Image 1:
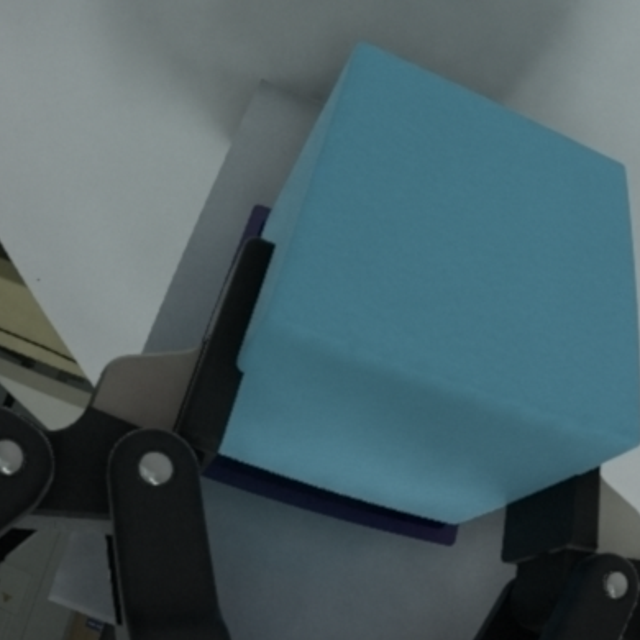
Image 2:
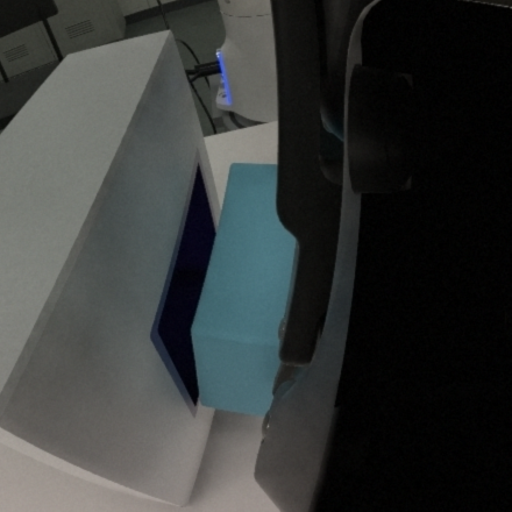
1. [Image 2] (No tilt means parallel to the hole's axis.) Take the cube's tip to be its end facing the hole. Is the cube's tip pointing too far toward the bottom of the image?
No

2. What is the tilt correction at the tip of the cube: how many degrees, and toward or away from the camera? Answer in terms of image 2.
3.3° away from the camera

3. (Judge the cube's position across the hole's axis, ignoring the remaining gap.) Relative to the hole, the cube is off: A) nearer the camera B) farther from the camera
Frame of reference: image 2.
A

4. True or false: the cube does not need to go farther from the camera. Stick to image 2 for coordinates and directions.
False

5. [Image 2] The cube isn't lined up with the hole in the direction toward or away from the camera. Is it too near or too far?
Too near
